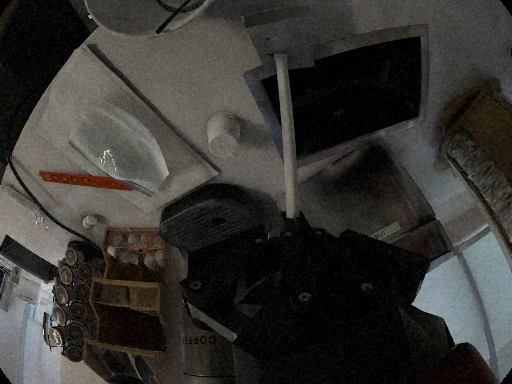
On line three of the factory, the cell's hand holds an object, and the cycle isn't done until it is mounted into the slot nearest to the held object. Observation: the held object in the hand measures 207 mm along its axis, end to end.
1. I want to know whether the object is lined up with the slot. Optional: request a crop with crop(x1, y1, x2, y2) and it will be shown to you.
crop(230, 20, 330, 120)
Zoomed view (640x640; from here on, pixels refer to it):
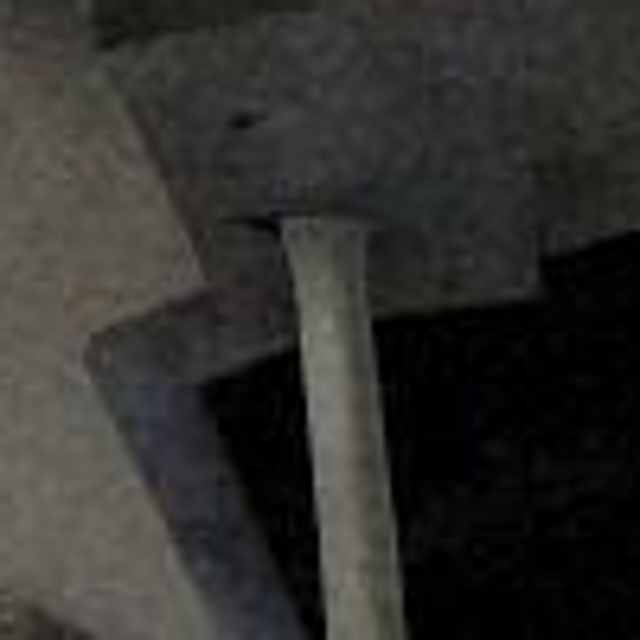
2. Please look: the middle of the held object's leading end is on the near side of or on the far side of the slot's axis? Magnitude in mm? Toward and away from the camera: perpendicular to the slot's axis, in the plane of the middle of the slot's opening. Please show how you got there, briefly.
Leading end at (322,218), slot at (278,224)
Gap along the axis ≈ 2.3 mm
Pushed straight in, it lands at (320,206)
Its miss has a component of 13.2 px to the near side
Scale that way ≈ 3.86 px/mm
Offset = 13.2 / 3.86 = 3.4 mm
So: 3.4 mm to the near side
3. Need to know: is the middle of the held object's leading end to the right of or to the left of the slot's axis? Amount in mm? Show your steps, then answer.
Leading end at (322,218), slot at (278,224)
Gap along the axis ≈ 2.3 mm
Pushed straight in, it lands at (320,206)
Its miss has a component of 44.7 px right
Scale that way ≈ 6.84 px/mm
Offset = 44.7 / 6.84 = 6.5 mm
So: 6.5 mm right
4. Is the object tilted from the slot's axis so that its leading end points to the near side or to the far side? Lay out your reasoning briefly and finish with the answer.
Leading end at (322,218)
50 mm back along its center line: (355,503)
If it were straight, that would be at (364,515)
The difference has a component of 11.7 px to the near side
At about 3.09 px/mm, that's 11.7 / 3.09 = 3.8 mm
Its back end leans asin(3.8 / 50) = 4° that way, so its leading end points to the far side
So: Far side
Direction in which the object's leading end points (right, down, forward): [-0.04, -1.00, 0.08]
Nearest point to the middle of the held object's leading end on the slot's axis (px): (279,235)
